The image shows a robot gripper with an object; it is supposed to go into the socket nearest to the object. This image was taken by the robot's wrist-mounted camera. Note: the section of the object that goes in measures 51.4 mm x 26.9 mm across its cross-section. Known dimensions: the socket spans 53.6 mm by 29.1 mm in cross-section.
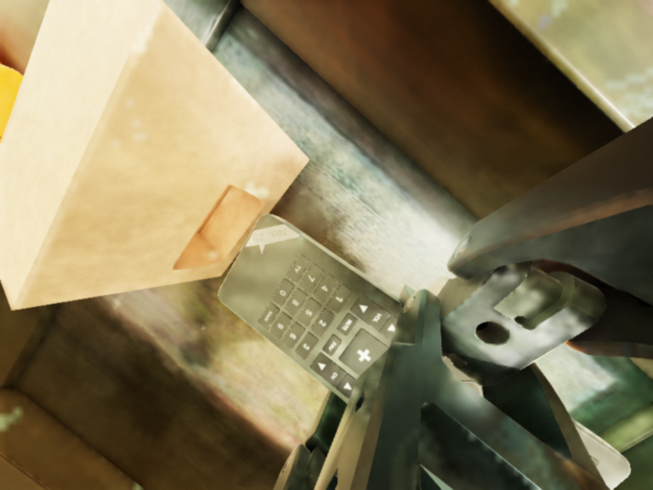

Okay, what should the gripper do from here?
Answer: Tilt the object's back end 11 deg left, pivoting on its leading end. Shift the object 4.9 mm left and 5.6 mm towards the camera. Then slide it straight in.
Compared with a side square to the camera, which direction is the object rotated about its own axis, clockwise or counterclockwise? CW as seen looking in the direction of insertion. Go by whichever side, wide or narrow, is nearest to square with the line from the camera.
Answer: Counterclockwise
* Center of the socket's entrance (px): (223, 232)
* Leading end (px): (253, 252)
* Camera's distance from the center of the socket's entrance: 11.7 cm
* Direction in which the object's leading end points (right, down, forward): [-0.82, -0.55, 0.16]
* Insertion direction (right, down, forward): [-0.69, -0.68, 0.25]
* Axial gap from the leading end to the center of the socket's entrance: 17.4 mm
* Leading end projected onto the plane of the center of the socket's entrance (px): (234, 231)
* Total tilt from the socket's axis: 12 deg
